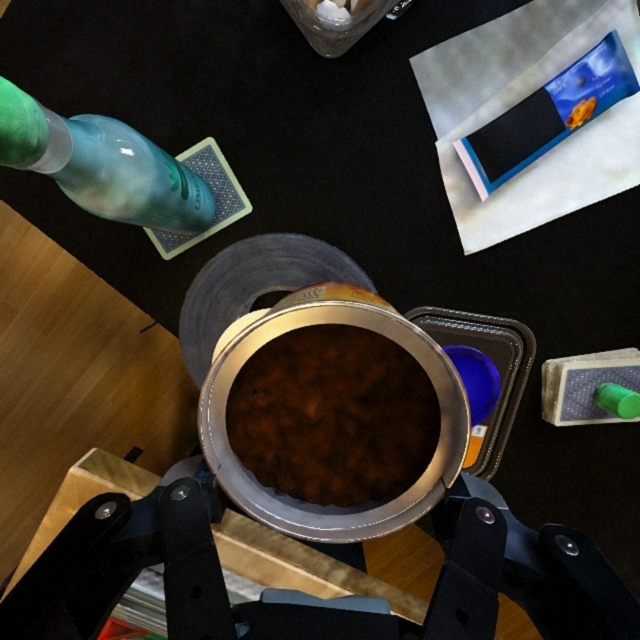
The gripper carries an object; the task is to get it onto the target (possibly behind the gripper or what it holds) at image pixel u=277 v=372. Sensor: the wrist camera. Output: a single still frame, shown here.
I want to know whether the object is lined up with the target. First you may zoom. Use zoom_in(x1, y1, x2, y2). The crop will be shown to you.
zoom_in(110, 130, 500, 520)
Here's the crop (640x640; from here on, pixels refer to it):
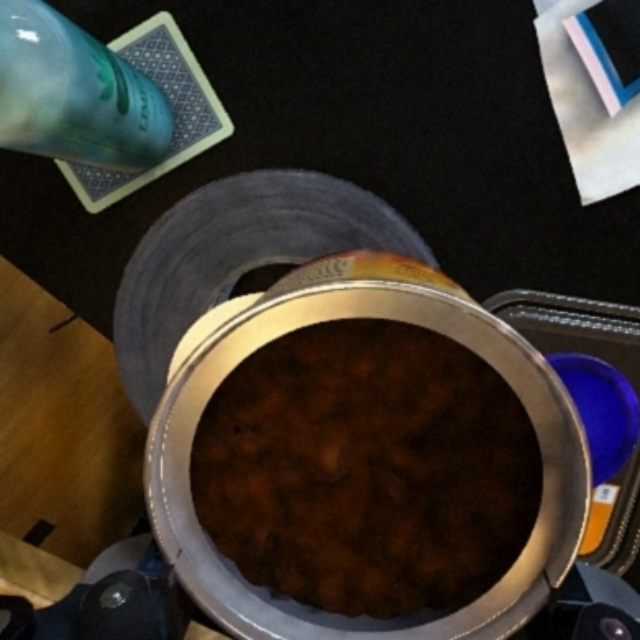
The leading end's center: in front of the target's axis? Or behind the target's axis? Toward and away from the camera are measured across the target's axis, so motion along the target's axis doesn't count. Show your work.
Leading end at (364, 382), target at (274, 397)
Gap along the axis ≈ 7.1 mm
Pushed straight on, it lands at (363, 374)
Its miss has a component of 28.3 px toward the viewer
Scale that way ≈ 2.81 px/mm
Offset = 28.3 / 2.81 = 10.1 mm
Final answer: In front
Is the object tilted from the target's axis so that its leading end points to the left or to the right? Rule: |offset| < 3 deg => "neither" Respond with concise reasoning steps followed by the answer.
Leading end at (364, 382)
50 mm back along its center line: (363, 469)
If it were straight, that would be at (380, 465)
The difference has a component of 16.9 px to the left
At about 4.61 px/mm, that's 16.9 / 4.61 = 3.7 mm
Its rear end leans asin(3.7 / 50) = 4° that way, so its leading end points to the right
Final answer: Right
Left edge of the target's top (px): (166, 390)
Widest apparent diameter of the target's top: 215 px
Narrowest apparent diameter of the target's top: 200 px
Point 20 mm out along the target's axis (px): (266, 423)
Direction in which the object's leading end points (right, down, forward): [0.05, -0.23, 0.97]
